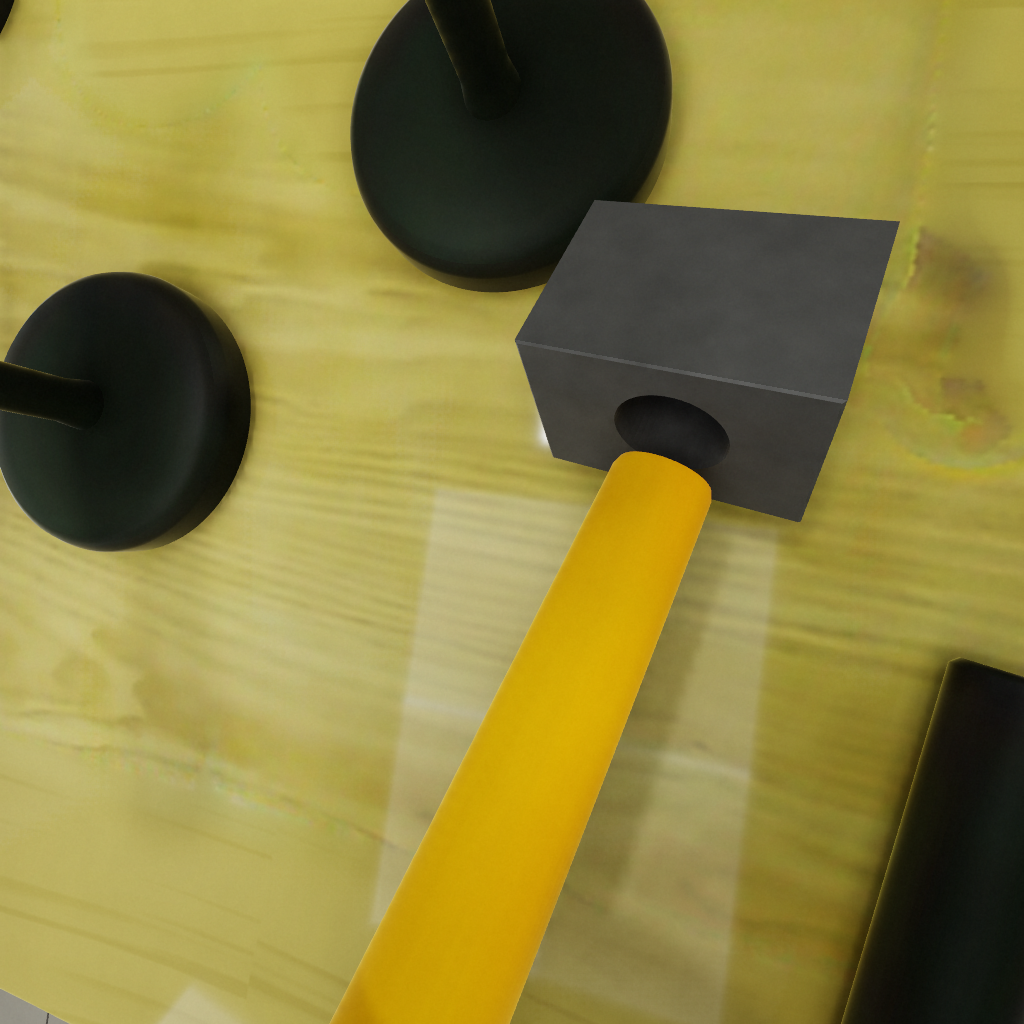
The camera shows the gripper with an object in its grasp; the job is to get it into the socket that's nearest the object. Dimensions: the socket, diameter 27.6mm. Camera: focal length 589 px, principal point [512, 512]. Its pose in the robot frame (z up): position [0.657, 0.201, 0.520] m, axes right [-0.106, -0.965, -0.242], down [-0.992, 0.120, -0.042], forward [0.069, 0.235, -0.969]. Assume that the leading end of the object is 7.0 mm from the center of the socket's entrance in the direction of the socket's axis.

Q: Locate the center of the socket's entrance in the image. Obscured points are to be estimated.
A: [669, 434]

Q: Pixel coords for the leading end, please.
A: [665, 473]

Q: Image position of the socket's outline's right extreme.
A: [727, 455]

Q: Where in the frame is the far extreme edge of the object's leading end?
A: [658, 489]

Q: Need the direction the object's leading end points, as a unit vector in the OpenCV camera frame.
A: [0.44, -0.88, 0.20]

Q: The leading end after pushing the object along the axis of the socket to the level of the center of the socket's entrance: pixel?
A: [674, 450]

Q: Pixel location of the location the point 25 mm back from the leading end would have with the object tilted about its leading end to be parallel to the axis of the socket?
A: [627, 564]

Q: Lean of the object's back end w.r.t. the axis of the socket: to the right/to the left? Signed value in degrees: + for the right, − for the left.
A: -2

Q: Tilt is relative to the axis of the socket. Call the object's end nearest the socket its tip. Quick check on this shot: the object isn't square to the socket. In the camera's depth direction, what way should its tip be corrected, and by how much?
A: Away from the camera, 8°

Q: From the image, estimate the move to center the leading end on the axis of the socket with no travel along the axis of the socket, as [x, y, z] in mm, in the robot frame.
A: [3.1, 0.8, 5.4]

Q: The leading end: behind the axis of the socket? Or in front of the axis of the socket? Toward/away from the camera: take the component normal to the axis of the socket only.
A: Behind

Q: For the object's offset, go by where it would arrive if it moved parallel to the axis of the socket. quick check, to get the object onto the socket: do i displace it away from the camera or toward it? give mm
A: toward the camera, 5.8 mm
